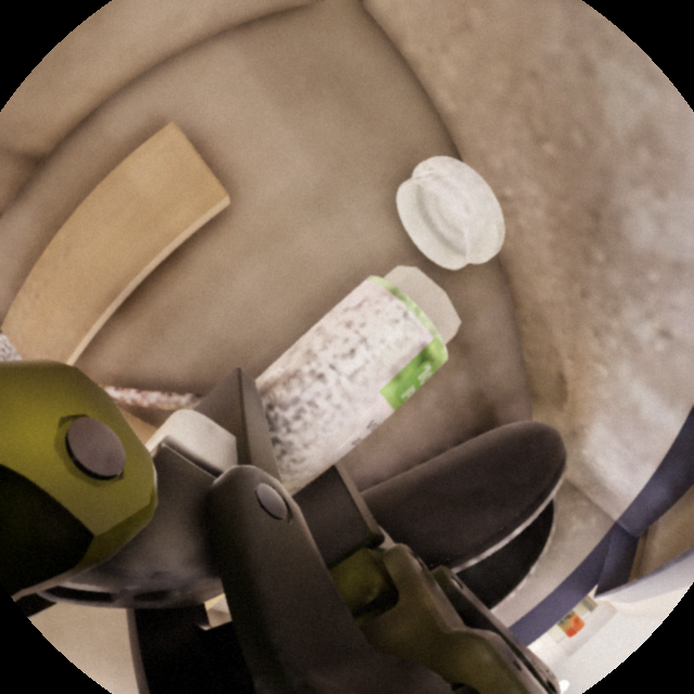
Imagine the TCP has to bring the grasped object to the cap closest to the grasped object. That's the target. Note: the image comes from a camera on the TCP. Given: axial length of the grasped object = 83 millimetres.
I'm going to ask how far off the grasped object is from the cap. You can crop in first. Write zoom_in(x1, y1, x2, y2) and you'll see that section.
zoom_in(170, 130, 550, 510)
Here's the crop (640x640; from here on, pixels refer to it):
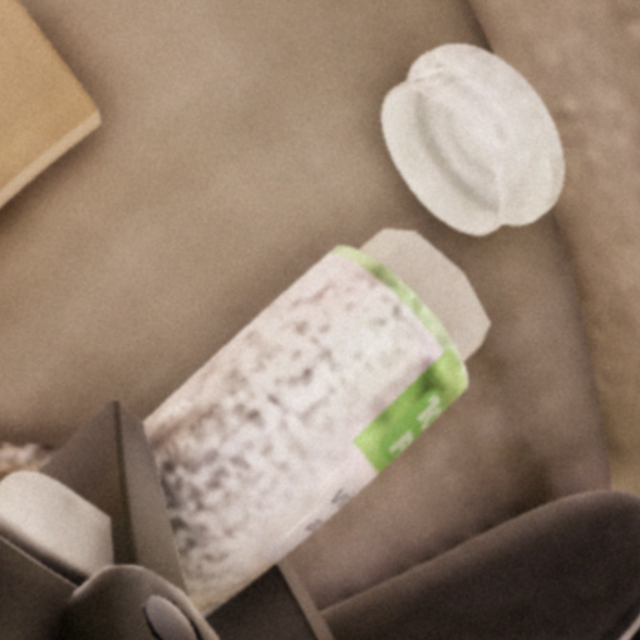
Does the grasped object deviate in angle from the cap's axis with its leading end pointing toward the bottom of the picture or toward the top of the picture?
Up
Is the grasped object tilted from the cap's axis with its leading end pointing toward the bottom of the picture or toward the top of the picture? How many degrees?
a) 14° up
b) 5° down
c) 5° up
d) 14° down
c
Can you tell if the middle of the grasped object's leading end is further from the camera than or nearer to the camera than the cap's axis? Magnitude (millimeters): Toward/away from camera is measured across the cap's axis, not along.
Further, 0.5 mm
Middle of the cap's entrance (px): x=438, y=163
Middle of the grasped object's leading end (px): x=434, y=286
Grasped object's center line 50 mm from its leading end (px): x=192, y=503
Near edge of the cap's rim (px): x=471, y=129
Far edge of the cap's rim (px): x=412, y=189
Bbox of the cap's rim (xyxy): [384, 88, 499, 232]
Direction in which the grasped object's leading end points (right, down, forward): [0.75, -0.66, 0.05]
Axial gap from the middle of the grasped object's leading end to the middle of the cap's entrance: 13.4 mm
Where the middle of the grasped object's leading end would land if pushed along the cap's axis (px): x=492, y=242
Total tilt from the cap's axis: 5°
